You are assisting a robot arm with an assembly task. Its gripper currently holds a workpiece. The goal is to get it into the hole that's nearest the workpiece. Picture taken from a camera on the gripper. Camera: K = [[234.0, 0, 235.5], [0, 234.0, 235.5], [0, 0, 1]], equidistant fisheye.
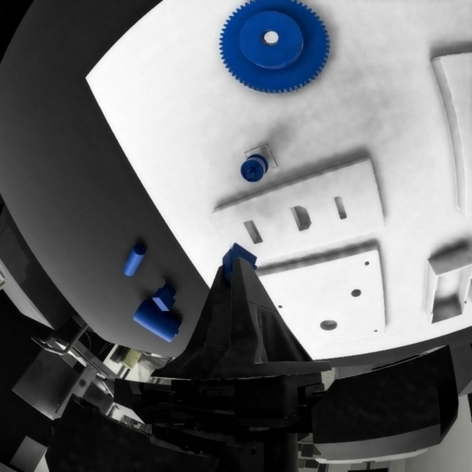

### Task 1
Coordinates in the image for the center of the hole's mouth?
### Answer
(253, 232)

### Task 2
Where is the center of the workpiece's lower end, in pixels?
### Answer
(243, 252)

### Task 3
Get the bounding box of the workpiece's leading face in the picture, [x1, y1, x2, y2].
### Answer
[230, 242, 257, 262]

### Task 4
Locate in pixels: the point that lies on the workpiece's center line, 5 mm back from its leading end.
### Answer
(241, 257)

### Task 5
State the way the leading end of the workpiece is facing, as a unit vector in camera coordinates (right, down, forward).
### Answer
[0.26, -0.54, 0.80]

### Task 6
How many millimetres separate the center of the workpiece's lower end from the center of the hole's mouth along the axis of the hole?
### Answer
19 mm

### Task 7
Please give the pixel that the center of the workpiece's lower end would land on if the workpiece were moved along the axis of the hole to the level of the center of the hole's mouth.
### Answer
(250, 237)

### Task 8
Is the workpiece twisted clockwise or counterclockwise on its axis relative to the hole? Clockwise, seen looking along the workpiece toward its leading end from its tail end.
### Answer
counterclockwise

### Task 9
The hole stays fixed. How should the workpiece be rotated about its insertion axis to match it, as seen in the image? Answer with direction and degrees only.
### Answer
clockwise 30 degrees

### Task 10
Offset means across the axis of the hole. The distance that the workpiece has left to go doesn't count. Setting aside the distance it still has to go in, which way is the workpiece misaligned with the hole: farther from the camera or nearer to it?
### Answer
Farther

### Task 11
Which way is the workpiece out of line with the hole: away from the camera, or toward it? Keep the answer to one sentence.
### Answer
It is out of line away from the camera.

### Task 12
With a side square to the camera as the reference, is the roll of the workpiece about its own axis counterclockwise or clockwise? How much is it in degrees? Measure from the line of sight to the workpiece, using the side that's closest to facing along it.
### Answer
clockwise, 16°
